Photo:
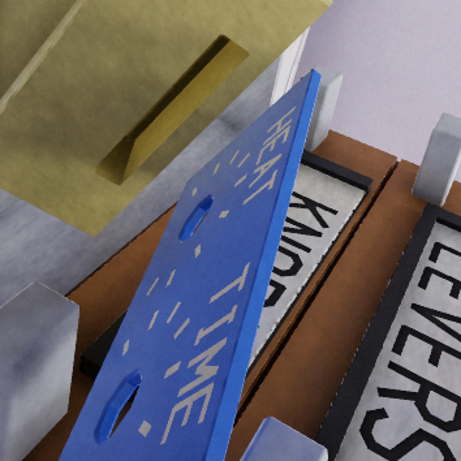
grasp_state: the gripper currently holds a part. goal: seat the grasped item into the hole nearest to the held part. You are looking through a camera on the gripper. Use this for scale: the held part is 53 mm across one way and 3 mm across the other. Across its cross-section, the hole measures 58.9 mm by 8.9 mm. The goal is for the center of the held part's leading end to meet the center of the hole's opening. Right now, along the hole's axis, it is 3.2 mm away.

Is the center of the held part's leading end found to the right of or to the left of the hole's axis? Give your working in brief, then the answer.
Leading end at [250, 131], hole at [166, 116]
Gap along the axis ≈ 3.2 mm
Pushed straight in, it lands at [250, 123]
Its miss has a component of 84.5 px to the right
Scale that way ≈ 3.88 px/mm
Offset = 84.5 / 3.88 = 21.8 mm
=> Right

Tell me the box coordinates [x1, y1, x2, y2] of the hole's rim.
[91, 33, 250, 186]

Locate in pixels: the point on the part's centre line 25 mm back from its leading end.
[224, 200]

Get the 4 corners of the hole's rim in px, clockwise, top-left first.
[221, 33], [250, 53], [119, 186], [91, 171]

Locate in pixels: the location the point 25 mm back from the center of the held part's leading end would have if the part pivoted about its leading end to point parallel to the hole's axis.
[242, 205]
